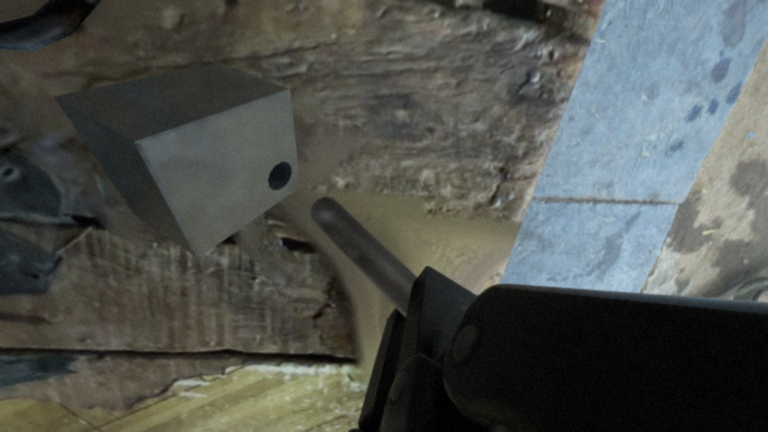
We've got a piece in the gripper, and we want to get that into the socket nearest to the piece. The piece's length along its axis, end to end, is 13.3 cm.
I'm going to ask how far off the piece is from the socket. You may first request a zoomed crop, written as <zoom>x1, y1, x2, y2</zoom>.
<zoom>150, 120, 410, 380</zoom>
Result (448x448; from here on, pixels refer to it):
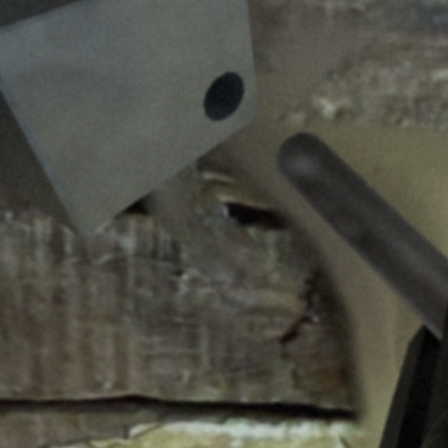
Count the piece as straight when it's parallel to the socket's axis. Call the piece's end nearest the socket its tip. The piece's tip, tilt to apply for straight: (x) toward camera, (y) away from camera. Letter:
x
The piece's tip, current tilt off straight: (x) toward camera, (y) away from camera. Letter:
y
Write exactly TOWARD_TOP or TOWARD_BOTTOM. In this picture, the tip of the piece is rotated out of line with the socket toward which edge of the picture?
TOWARD_TOP
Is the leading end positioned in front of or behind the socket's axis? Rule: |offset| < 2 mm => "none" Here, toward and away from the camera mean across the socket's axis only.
In front
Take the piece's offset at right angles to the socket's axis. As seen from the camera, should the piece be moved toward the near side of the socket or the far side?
far
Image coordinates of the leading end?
(289, 146)
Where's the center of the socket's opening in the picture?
(224, 97)
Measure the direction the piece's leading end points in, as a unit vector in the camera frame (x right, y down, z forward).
[-0.70, -0.59, 0.39]
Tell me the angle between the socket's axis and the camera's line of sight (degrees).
52
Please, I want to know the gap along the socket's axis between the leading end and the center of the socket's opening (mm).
27.1
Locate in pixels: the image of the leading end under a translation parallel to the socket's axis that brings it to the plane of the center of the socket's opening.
(202, 101)
